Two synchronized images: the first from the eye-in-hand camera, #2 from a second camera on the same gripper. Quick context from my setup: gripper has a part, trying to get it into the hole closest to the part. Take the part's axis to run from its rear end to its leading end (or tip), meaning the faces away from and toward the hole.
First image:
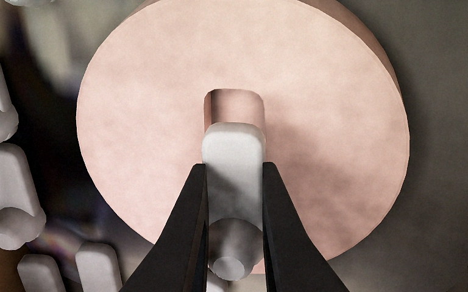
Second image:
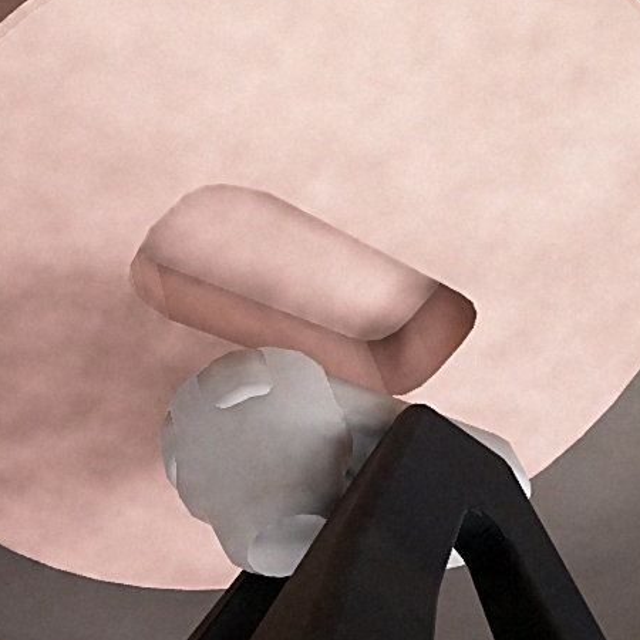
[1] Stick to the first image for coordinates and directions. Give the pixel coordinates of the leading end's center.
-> (237, 189)
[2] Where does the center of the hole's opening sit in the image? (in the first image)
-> (235, 155)
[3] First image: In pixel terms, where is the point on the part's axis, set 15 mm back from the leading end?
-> (229, 220)
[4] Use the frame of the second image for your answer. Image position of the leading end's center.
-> (341, 436)
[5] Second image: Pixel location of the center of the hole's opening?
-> (310, 297)
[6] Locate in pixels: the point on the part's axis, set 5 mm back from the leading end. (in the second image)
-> (354, 470)
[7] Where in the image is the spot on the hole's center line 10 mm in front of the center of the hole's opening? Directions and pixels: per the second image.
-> (330, 351)
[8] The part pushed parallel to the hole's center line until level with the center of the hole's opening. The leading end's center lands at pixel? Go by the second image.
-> (300, 322)
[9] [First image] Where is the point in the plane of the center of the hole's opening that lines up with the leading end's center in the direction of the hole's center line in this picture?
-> (246, 153)
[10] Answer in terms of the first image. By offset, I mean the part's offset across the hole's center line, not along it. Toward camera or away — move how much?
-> 2.2 mm away from the camera.
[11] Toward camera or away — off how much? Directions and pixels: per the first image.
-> 2.2 mm toward the camera.
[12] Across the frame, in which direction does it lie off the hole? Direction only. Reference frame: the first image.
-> right
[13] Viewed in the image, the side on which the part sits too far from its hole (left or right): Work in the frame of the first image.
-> Right
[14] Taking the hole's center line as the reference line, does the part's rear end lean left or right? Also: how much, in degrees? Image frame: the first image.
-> left, 1 degree
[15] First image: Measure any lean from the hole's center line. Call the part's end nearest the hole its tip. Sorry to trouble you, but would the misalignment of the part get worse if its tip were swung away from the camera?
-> Yes
